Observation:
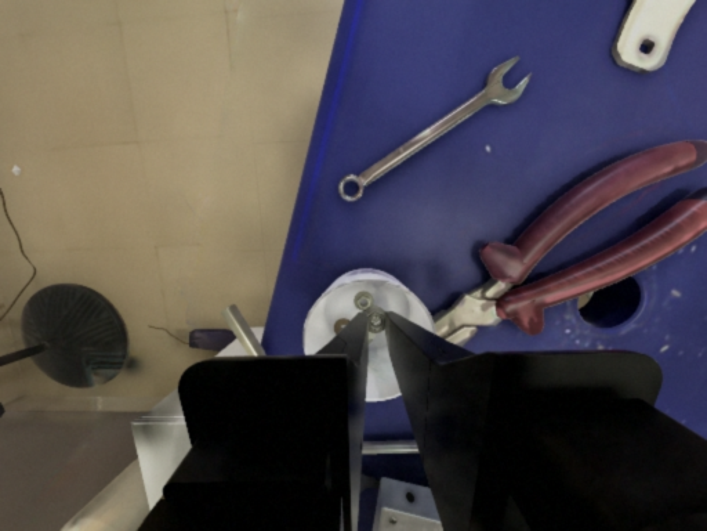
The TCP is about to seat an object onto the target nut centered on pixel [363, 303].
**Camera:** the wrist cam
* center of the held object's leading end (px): (375, 319)
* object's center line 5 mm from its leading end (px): (376, 321)
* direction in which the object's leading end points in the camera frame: [0.01, 0.09, 1.00]
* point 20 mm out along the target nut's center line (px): (364, 314)
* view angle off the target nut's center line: 19.1 deg
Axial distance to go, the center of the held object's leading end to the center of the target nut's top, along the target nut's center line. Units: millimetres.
Can't tell exactly from this far: probably 17 to 33 mm. A closer look would settle it.
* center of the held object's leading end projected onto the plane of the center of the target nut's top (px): (372, 301)
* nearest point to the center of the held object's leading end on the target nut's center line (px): (364, 321)
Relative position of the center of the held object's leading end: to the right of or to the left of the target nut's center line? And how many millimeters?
6 mm right
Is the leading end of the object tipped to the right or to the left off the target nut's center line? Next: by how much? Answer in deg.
Hard to tell from this view: probably between 17.0 deg left and 24.0 deg right. I'd look again from closer, or from another side.
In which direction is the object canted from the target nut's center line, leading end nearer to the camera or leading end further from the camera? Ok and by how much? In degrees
Can't tell exactly from this view: somewhere between 1.0 deg further and 43.0 deg further. A closer look or another angle would help.
